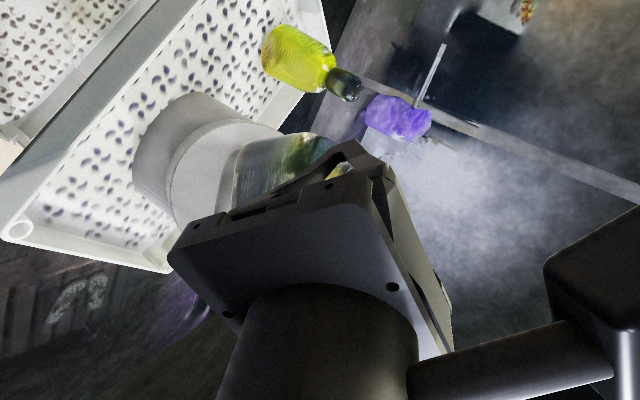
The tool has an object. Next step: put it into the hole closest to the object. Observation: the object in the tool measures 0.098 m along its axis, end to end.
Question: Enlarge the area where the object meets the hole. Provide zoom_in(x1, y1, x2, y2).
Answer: zoom_in(180, 70, 400, 290)
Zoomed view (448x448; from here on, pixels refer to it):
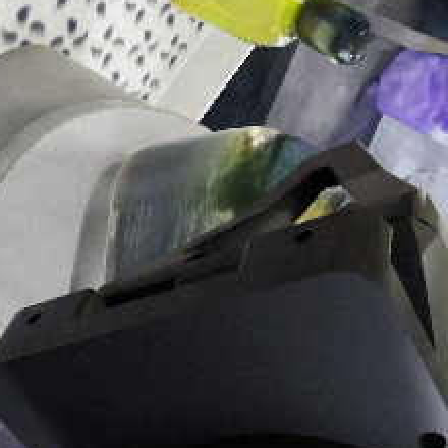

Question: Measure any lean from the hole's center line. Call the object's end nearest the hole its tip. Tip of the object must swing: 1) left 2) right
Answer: 2

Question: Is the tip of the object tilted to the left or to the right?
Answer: The tip is tilted to the left.

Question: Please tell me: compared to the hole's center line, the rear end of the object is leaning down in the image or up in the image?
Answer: up

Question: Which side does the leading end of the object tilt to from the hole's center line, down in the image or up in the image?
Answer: down

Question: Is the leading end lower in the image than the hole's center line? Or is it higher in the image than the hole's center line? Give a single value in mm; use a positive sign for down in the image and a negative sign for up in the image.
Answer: -6.8

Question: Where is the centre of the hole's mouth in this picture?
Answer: (134, 252)

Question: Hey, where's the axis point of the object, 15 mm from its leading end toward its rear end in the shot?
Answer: (178, 243)

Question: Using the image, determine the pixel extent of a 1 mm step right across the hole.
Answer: 2.8

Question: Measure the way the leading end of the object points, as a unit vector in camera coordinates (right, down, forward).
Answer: [-0.68, -0.02, 0.73]

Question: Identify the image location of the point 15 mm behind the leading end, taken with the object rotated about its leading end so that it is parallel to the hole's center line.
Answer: (165, 253)

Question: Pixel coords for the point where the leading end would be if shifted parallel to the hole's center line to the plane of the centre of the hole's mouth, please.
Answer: (140, 233)
